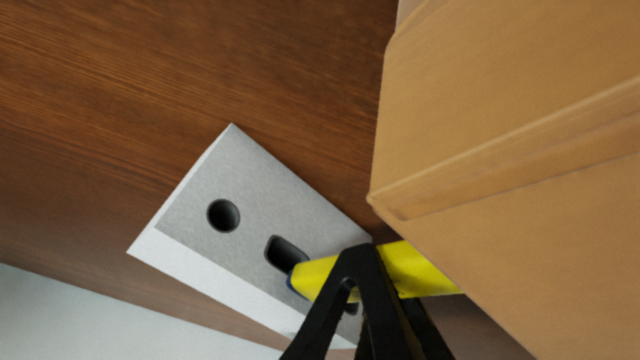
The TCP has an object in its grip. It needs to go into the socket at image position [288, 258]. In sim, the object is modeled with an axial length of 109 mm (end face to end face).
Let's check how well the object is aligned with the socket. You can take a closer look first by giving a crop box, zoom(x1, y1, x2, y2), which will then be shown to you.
zoom(220, 100, 480, 360)
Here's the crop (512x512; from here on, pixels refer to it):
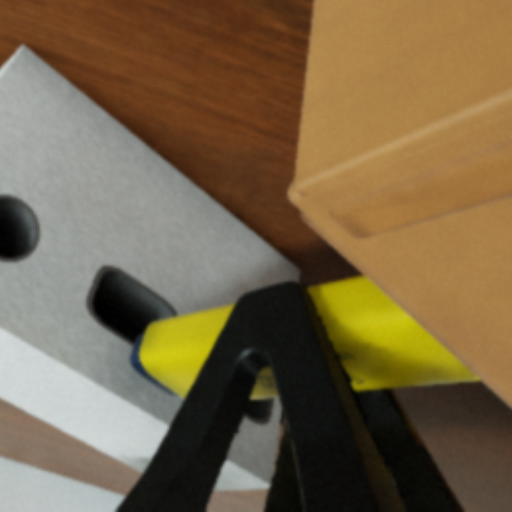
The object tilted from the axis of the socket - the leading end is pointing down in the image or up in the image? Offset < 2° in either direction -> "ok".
up
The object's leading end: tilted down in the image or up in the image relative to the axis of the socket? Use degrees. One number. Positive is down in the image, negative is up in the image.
-5
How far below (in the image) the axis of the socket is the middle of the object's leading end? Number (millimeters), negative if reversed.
14.1
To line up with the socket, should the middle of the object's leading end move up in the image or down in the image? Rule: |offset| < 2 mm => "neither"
up
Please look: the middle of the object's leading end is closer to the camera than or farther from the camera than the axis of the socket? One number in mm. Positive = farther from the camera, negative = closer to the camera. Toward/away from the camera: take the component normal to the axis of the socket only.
-2.2
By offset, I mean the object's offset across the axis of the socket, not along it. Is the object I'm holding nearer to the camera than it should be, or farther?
It's nearer than it should be.
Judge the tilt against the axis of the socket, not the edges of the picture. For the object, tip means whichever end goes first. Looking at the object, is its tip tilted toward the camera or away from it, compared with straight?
toward
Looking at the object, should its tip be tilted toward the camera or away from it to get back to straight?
away
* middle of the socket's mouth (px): (135, 312)
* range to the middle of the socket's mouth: 15.8 cm
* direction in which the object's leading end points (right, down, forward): [-0.74, 0.32, 0.59]
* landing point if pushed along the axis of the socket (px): (143, 369)
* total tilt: 7°
